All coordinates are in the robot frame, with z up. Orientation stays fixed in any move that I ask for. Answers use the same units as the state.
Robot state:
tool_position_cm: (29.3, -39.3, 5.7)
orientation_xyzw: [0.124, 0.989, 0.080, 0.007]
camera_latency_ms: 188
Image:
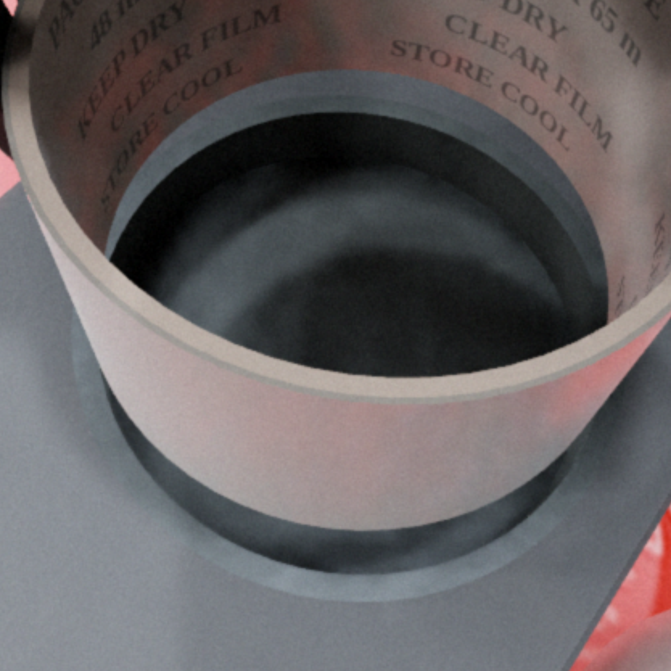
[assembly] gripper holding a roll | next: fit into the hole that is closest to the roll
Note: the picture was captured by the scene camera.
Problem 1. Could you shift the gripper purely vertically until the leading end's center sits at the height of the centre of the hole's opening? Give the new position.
(29.3, -39.3, 3.9)
